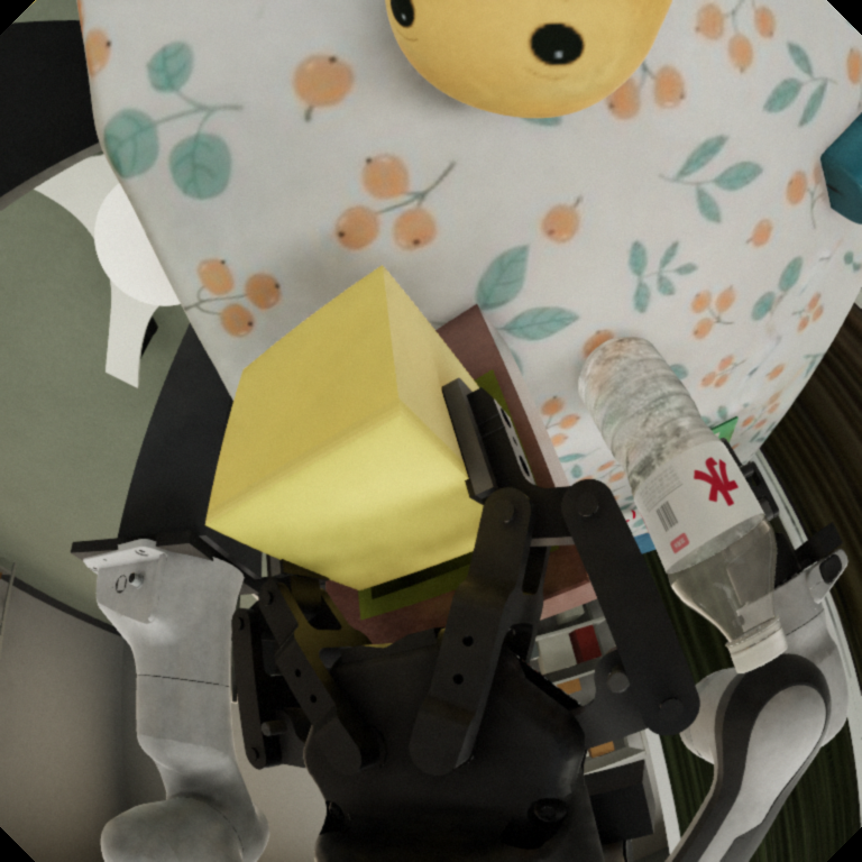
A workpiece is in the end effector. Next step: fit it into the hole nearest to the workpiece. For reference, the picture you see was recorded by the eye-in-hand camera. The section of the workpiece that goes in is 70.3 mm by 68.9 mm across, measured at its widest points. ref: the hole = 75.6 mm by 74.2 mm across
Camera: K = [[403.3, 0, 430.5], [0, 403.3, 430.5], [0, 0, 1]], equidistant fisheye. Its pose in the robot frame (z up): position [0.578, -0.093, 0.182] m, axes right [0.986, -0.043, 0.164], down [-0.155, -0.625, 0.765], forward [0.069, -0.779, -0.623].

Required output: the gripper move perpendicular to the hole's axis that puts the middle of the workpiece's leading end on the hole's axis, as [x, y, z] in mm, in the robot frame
[-3.1, -2.0, -3.1]
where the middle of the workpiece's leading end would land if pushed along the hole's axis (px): [437, 496]
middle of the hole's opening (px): [428, 493]
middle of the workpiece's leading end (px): [422, 487]

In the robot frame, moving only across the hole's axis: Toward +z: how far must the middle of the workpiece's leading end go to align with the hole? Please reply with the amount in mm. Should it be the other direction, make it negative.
-3.1

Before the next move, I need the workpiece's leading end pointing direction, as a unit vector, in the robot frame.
[0.49, -0.87, 0.05]

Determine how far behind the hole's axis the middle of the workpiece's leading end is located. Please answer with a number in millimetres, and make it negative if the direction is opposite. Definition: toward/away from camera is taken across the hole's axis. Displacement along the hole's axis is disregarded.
-4.8

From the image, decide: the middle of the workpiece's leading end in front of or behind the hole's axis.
in front
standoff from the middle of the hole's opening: 10.7 mm
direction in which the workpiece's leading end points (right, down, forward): [0.53, 0.51, 0.68]

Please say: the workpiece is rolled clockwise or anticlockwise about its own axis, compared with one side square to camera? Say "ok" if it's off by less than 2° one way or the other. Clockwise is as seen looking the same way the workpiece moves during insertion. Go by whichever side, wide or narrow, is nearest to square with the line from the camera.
clockwise
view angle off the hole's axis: 41.1°
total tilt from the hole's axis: 4.2°
